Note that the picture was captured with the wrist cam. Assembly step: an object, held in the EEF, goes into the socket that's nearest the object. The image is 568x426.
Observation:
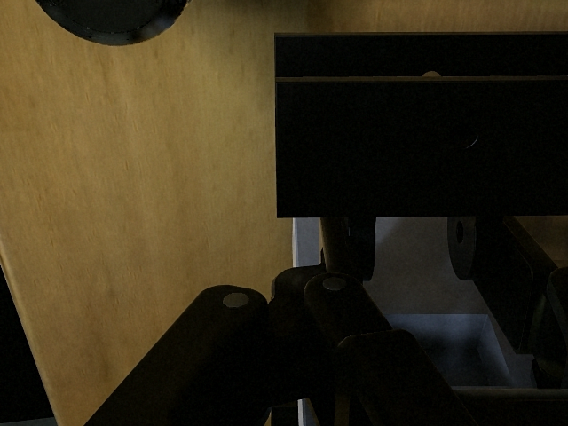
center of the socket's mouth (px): [432, 348]
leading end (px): [409, 271]
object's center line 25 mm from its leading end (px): [420, 187]
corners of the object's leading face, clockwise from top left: [338, 259], [471, 257], [484, 284], [342, 286]
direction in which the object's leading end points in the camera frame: [0.00, 0.85, 0.52]
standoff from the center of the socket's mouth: 21 mm
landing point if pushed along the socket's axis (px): [399, 325]
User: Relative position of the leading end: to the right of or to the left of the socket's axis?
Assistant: left
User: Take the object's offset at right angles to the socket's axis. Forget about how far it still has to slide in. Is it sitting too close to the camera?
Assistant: No
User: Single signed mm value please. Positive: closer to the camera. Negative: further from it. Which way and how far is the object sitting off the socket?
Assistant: -5
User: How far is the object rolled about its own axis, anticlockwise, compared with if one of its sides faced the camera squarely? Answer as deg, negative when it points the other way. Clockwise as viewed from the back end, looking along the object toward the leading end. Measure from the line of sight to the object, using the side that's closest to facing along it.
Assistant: 15
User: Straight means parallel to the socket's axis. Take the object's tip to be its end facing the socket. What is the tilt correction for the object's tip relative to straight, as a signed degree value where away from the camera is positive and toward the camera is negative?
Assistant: +5°
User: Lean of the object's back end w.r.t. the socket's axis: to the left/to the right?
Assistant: left
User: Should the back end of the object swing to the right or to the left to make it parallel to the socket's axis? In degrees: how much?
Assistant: 3 deg right
